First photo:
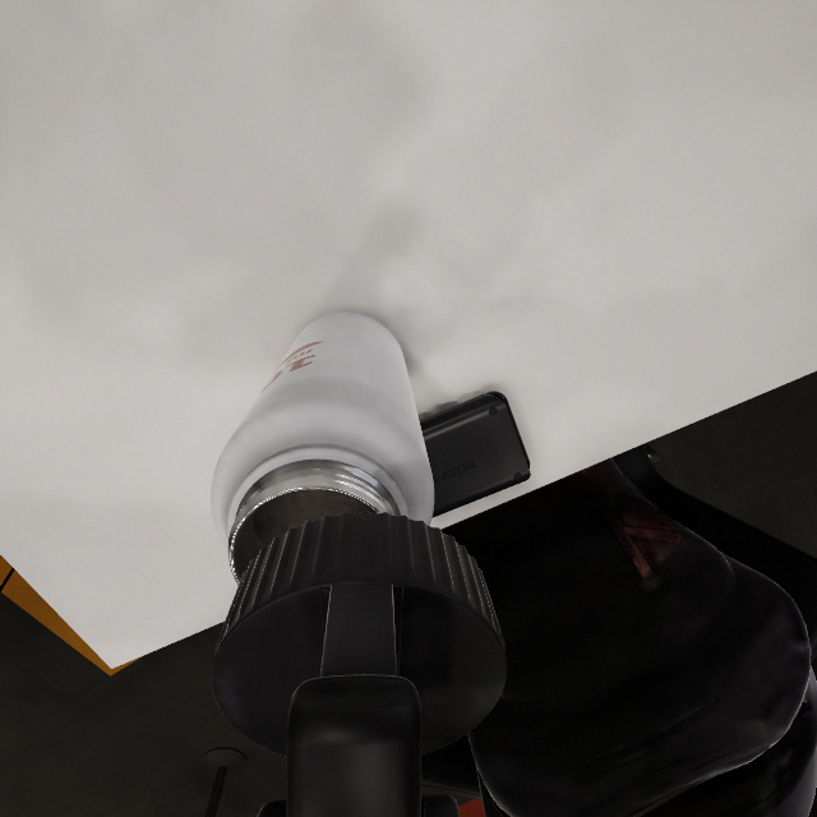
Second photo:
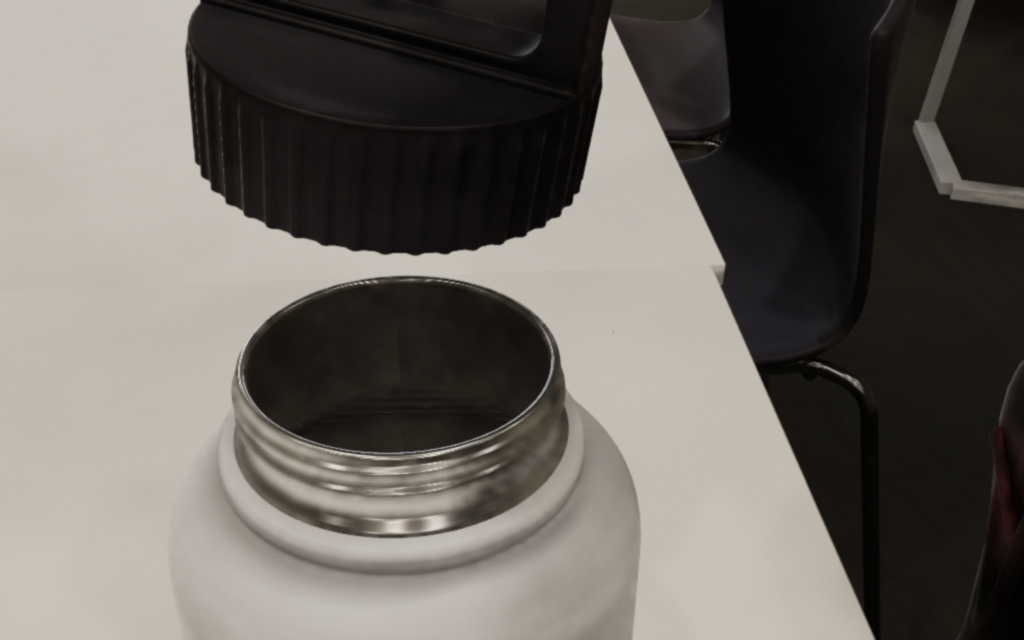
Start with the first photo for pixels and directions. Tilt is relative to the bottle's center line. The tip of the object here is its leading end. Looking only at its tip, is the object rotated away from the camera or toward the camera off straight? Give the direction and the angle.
Toward the camera, 6.5°

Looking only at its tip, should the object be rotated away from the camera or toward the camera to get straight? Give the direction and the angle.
Away from the camera, 6.5°

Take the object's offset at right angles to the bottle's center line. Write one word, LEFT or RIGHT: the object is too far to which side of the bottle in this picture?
RIGHT

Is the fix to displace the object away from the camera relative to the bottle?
Yes

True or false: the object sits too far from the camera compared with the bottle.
False

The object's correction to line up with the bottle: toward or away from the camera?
Away
